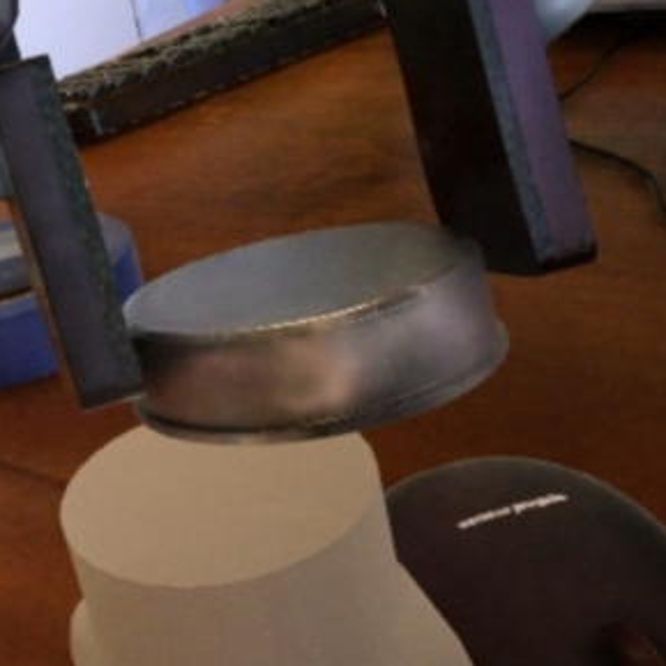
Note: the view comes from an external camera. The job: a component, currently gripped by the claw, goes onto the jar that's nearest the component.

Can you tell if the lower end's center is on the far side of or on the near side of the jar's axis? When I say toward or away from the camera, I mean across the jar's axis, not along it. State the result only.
far side

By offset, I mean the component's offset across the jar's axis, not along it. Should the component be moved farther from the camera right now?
No

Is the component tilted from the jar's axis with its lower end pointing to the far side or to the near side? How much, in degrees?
9° to the near side

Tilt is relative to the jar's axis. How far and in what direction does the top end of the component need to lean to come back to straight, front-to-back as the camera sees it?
9° toward the camera

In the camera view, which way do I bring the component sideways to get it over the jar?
To the left

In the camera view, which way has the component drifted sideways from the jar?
To the right

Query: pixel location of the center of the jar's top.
(212, 483)

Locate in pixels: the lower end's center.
(312, 369)

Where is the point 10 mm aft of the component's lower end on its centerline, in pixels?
(294, 290)

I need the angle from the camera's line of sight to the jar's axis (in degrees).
58

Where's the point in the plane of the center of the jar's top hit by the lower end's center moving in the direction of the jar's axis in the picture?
(325, 433)
